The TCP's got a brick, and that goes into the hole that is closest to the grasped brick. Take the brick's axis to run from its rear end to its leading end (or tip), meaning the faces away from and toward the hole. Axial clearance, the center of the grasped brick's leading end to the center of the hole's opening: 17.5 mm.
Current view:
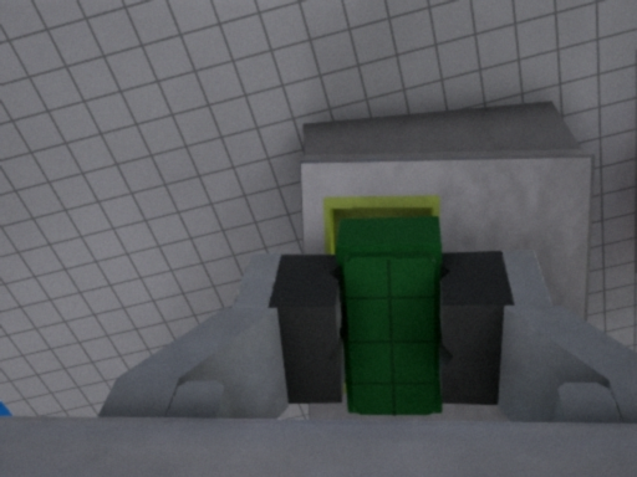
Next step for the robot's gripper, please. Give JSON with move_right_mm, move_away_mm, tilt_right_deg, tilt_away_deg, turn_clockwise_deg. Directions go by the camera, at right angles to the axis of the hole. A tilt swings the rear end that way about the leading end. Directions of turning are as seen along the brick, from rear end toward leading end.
{"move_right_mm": -1.8, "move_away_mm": 4.6, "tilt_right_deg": 0, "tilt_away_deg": -15, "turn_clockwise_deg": 1}
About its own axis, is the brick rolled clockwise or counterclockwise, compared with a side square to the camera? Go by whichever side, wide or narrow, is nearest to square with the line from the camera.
counterclockwise
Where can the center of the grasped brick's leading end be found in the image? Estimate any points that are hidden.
[392, 302]
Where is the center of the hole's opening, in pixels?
[382, 297]
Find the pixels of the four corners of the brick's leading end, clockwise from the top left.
[339, 218], [439, 215], [439, 378], [350, 378]
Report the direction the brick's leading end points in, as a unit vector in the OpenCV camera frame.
[0.10, -0.45, 0.89]
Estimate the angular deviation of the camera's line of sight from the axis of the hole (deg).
17
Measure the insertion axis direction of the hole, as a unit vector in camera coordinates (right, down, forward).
[0.10, -0.21, 0.97]
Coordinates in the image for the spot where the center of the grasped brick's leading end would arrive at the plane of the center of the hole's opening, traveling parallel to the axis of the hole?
[392, 275]
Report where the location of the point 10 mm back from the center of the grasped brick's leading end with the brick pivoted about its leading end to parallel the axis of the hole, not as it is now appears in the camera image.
[392, 321]
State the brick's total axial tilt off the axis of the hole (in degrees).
15
